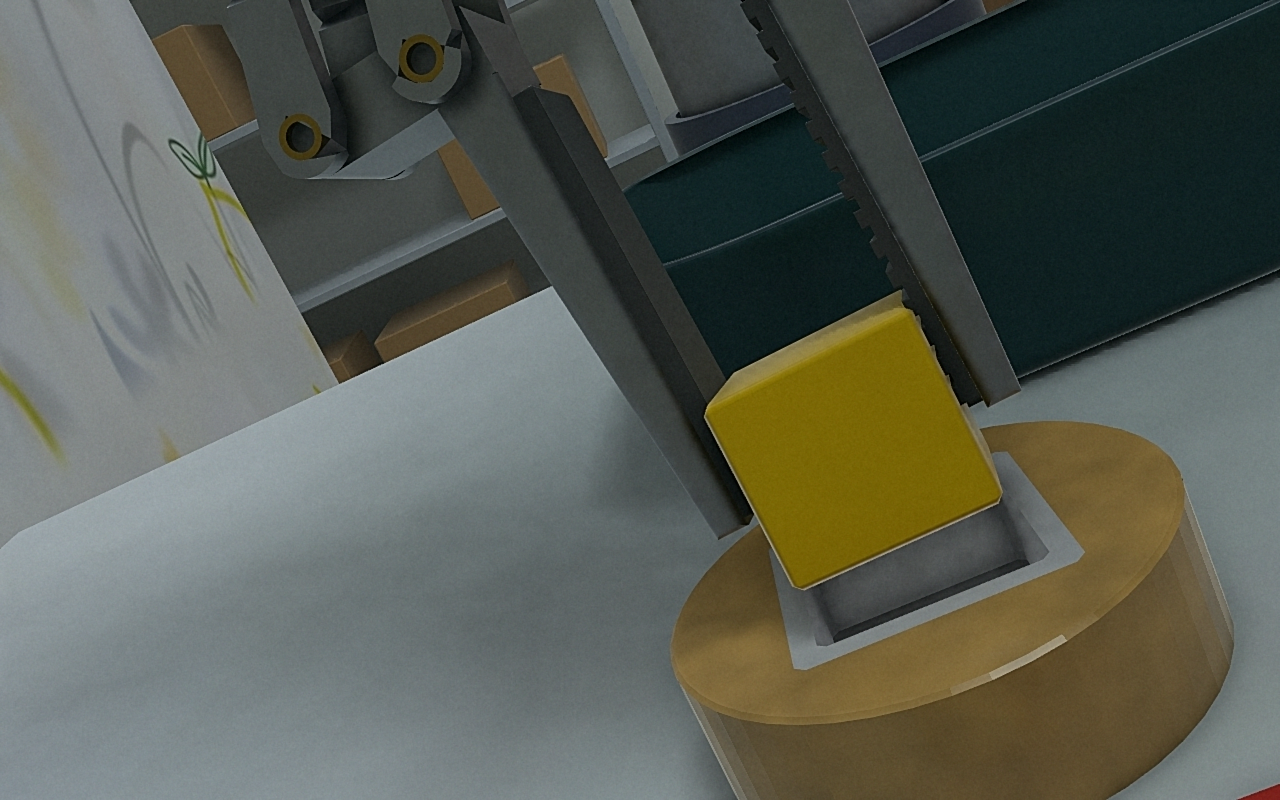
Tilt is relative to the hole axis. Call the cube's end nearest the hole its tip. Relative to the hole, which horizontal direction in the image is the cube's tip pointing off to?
Right
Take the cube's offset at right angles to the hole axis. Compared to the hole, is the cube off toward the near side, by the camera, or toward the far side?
Toward the near side, 2 mm.
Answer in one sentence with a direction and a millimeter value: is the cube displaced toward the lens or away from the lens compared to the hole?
It is displaced 2 mm toward the lens.
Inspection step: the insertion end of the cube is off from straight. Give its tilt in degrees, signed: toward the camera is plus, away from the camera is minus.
11.4°
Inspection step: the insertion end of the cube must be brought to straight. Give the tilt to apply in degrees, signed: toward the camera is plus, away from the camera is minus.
-11.4°
